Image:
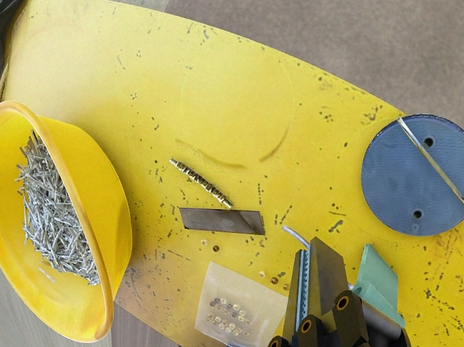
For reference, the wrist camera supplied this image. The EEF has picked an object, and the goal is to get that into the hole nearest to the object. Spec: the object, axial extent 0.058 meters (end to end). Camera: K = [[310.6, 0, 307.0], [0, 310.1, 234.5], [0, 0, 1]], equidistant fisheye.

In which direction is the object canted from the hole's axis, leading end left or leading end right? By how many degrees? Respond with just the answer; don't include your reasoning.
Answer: 2° right

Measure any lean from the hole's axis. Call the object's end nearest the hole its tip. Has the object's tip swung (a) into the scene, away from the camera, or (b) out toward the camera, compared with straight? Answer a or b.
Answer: b

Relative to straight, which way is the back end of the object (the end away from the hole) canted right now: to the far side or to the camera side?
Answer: Far side

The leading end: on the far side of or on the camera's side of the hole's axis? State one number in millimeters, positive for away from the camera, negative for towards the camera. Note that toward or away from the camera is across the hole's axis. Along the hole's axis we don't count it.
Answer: 2

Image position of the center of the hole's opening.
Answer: (356, 292)

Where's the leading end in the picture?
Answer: (352, 288)

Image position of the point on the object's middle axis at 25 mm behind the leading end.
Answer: (324, 261)

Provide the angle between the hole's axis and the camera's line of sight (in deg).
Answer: 65

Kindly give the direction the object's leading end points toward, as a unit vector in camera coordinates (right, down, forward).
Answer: [0.72, 0.69, 0.08]

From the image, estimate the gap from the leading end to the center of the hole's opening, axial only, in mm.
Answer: 3

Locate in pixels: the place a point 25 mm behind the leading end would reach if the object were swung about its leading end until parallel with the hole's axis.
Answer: (326, 261)

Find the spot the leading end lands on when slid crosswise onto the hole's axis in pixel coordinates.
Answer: (353, 289)
